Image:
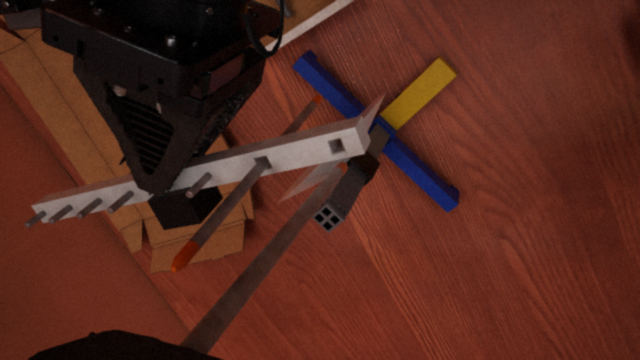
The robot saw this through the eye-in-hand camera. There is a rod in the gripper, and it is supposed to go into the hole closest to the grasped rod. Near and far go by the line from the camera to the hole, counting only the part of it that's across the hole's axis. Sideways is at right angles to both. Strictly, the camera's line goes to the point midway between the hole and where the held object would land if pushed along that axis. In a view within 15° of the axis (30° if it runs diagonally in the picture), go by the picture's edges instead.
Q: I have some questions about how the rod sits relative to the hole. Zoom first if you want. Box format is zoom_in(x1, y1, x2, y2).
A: zoom_in(290, 110, 390, 210)
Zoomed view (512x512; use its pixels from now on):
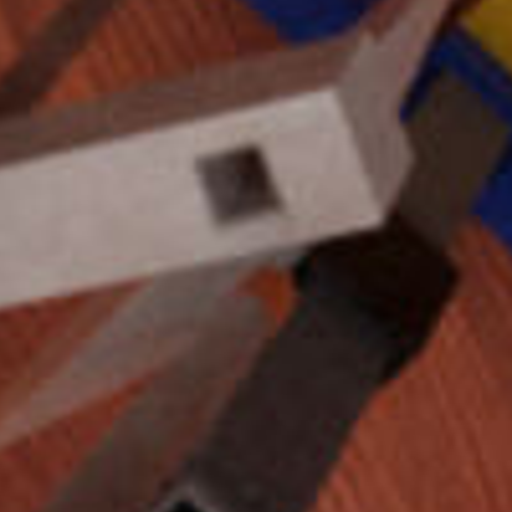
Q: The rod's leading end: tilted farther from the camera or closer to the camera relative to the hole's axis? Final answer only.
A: Farther
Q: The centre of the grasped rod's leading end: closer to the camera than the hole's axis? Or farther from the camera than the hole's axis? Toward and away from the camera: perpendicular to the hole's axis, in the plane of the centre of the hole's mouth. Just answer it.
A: Farther
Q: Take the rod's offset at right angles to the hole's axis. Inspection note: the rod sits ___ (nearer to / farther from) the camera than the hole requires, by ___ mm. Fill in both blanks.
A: Farther from, 4.8 mm
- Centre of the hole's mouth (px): (236,186)
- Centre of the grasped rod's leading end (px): (277,281)
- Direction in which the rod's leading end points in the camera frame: [0.25, -0.28, 0.93]
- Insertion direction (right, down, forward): [0.29, -0.46, 0.84]
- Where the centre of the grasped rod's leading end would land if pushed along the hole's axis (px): (283,269)
